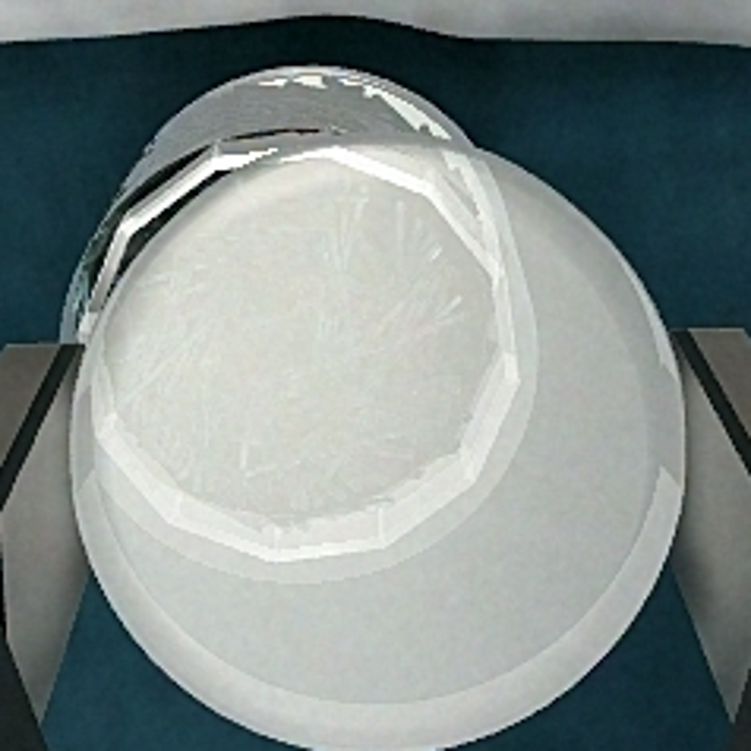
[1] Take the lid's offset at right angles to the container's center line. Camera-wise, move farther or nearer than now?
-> Farther

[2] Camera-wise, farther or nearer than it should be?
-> Nearer

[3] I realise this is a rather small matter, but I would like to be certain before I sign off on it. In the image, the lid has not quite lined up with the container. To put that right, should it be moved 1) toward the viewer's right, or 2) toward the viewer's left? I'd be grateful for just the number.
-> 2

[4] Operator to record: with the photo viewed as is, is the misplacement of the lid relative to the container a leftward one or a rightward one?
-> Rightward

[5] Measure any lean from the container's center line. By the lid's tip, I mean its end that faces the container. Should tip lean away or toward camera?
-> toward

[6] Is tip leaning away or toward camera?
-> away

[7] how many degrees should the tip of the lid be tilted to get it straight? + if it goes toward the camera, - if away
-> +10°
